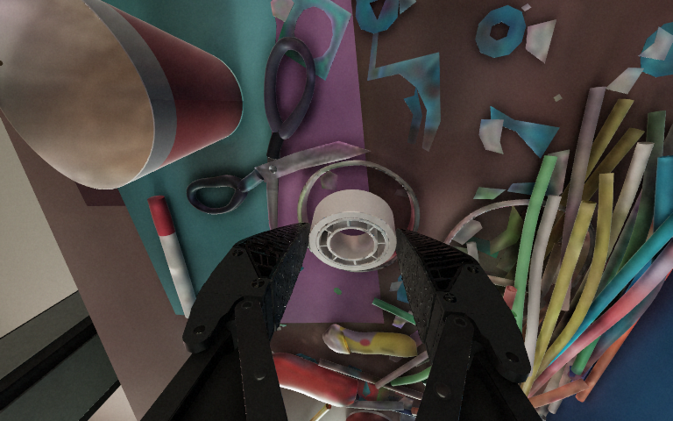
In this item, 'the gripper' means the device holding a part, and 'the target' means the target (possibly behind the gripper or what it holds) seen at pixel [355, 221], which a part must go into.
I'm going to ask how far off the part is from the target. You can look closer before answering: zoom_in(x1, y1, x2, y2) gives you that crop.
zoom_in(290, 110, 490, 310)
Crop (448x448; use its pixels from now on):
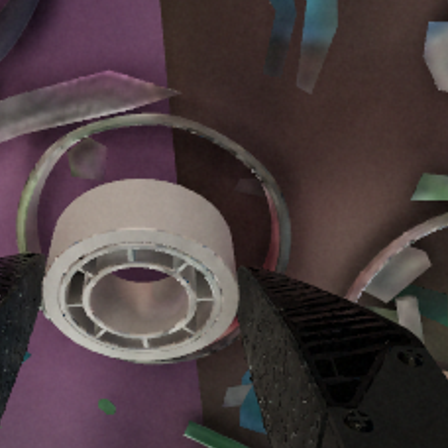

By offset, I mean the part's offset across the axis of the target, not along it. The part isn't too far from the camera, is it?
No, it isn't.

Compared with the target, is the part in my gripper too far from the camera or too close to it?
It's too close to the camera.

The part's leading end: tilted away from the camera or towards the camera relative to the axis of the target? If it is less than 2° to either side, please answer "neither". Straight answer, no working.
towards

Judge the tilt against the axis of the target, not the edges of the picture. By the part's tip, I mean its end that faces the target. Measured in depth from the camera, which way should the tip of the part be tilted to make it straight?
Away from the camera

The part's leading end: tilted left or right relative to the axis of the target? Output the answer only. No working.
left

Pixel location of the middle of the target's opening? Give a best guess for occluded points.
[147, 250]

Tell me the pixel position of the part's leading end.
[141, 250]

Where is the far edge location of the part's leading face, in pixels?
[124, 307]

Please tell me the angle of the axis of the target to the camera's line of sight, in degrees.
26°

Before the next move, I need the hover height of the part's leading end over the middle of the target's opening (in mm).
12 mm

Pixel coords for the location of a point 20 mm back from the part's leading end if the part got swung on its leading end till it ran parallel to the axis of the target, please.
[133, 282]

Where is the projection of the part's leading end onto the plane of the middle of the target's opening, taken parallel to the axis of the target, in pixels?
[145, 233]

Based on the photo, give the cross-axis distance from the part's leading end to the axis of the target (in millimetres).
6 mm
